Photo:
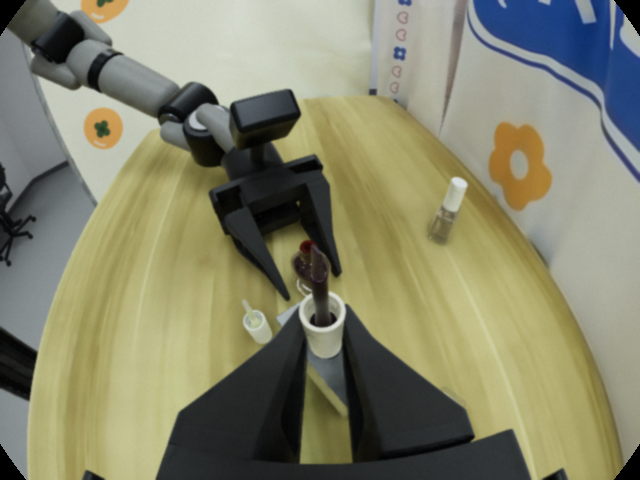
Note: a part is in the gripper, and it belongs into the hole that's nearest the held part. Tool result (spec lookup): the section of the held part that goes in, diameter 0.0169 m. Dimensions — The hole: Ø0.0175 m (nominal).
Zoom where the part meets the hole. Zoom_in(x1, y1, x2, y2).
zoom_in(270, 280, 380, 390)
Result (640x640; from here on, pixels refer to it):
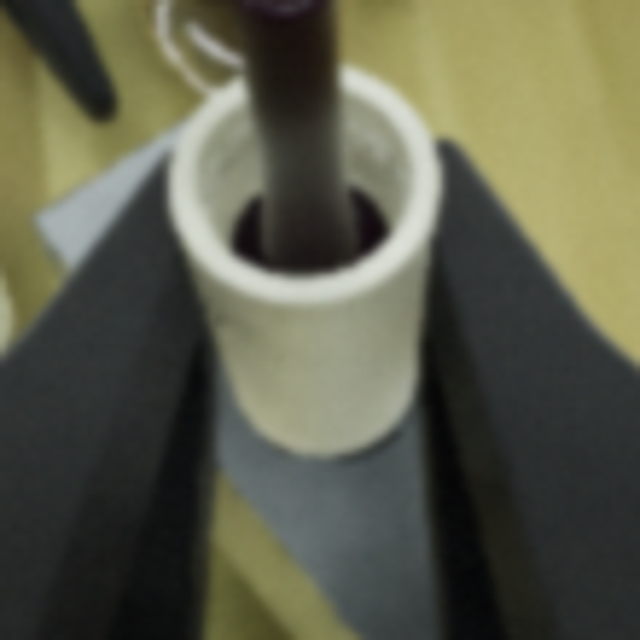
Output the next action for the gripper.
Move the part 1.9 mm away from the viewer. Then slide it straight in.
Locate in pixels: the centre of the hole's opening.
(329, 371)
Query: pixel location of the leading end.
(324, 370)
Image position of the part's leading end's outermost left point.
(232, 373)
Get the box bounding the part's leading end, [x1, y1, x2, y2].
[232, 286, 416, 457]
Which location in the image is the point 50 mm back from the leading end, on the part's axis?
(296, 109)
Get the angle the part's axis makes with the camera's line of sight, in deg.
17°
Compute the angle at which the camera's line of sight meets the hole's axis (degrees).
19°
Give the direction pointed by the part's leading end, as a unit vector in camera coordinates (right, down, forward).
[0.05, 0.64, 0.76]
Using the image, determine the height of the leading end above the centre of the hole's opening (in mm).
6.0 mm
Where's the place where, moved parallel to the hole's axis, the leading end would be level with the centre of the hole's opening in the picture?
(325, 391)
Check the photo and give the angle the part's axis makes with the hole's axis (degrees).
2°
